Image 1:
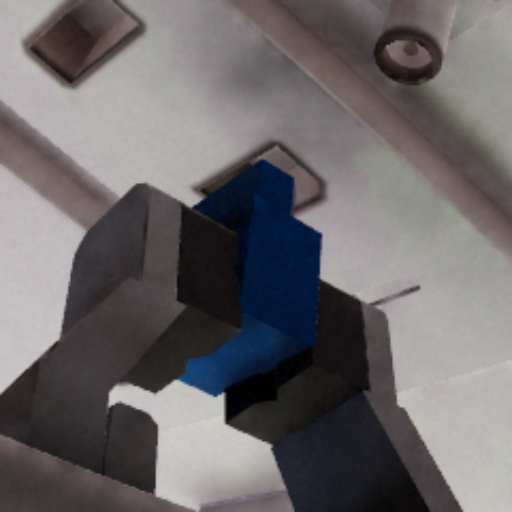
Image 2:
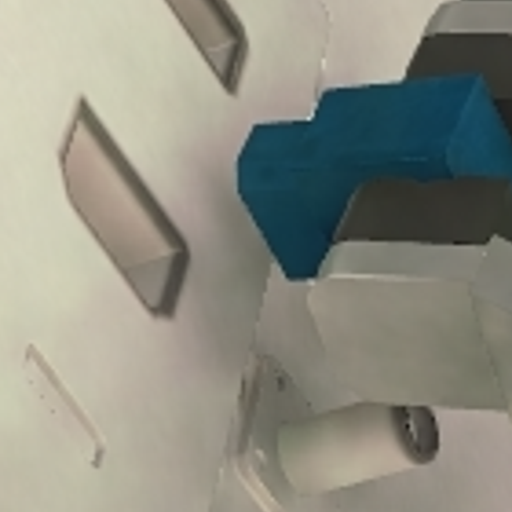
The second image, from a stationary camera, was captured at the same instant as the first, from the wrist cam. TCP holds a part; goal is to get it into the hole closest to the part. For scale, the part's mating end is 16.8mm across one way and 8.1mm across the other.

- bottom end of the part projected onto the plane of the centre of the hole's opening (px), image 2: (183, 240)
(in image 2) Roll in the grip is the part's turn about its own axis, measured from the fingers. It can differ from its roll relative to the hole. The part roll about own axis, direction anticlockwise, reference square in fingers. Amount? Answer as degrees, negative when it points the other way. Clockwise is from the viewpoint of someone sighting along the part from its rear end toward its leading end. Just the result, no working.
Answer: 0
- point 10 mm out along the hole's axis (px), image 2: (208, 187)
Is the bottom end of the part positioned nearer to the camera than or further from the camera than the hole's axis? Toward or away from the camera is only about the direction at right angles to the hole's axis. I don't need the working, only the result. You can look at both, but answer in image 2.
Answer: further
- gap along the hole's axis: 10.9 mm
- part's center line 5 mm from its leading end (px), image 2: (317, 206)
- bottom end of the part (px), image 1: (246, 196)
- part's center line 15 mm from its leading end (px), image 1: (234, 286)
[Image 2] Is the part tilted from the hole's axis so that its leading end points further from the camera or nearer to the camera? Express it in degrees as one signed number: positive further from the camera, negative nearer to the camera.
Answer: +6
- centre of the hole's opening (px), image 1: (262, 192)
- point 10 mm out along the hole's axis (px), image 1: (241, 240)
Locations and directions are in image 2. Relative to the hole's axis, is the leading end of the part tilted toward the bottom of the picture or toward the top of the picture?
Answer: up
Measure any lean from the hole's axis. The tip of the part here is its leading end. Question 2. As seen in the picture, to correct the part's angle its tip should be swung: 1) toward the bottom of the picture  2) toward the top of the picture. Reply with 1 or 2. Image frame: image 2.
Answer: 1
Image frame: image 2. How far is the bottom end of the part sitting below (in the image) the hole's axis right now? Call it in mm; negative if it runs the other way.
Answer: +4.2
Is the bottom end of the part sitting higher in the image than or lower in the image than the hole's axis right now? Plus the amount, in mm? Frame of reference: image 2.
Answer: 4.2 mm lower
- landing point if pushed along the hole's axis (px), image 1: (269, 142)
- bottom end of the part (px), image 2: (274, 209)
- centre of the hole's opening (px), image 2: (123, 216)
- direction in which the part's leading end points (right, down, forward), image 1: [0.08, -0.74, 0.66]
